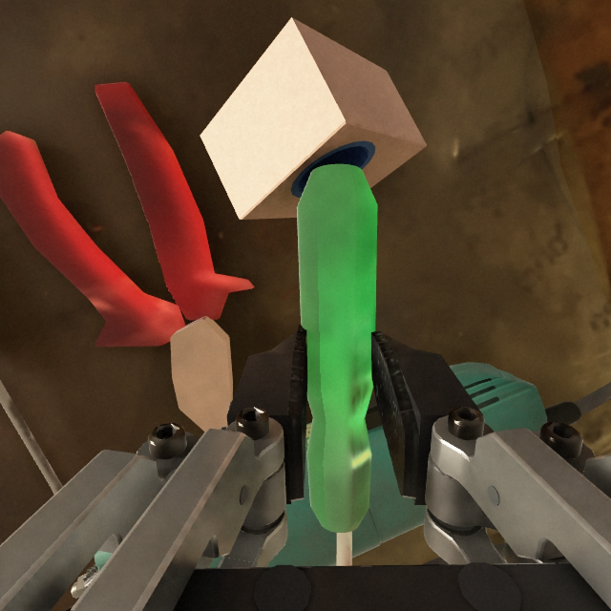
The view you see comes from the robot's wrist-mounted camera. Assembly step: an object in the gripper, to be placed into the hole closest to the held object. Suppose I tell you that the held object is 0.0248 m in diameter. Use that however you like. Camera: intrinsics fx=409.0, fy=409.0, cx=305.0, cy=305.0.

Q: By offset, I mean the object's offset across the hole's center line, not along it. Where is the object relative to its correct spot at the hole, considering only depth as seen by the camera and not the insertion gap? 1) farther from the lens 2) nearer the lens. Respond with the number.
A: 2
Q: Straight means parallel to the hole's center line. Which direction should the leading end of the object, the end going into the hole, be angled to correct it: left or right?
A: left
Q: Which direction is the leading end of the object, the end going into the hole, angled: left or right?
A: right
